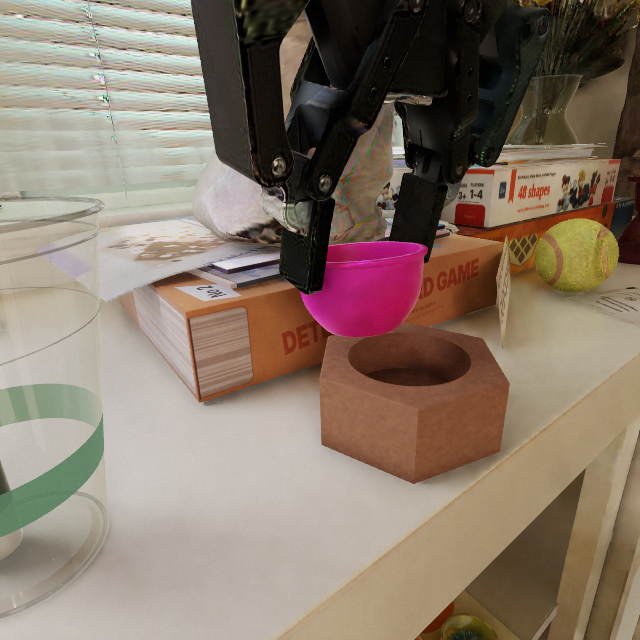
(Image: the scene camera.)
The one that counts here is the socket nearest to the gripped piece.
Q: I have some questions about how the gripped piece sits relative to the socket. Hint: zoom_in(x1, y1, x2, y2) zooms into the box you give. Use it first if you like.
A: zoom_in(220, 160, 540, 480)
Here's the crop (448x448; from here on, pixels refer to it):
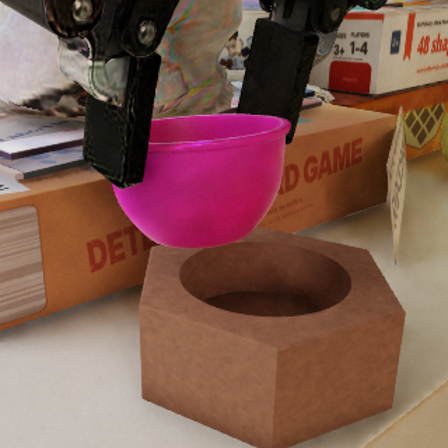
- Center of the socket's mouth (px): (263, 274)
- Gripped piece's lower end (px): (199, 232)
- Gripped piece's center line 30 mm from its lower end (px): (194, 141)
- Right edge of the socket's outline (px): (350, 277)
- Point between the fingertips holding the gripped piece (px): (190, 163)
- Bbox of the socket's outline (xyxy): [178, 241, 351, 317]
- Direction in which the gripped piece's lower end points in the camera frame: [0.08, 0.96, 0.28]
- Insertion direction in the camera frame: [0.03, 0.93, 0.36]
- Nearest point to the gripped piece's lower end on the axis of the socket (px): (265, 234)
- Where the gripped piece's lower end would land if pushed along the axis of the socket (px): (199, 271)

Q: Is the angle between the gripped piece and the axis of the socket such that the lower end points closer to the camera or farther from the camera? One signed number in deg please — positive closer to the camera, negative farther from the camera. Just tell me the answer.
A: 4

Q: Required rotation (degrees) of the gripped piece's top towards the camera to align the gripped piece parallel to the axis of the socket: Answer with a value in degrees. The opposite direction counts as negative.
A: 4

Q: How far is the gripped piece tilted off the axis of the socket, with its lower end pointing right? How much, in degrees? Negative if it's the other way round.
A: 4

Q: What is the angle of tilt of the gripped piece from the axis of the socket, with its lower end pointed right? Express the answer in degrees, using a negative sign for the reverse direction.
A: 4
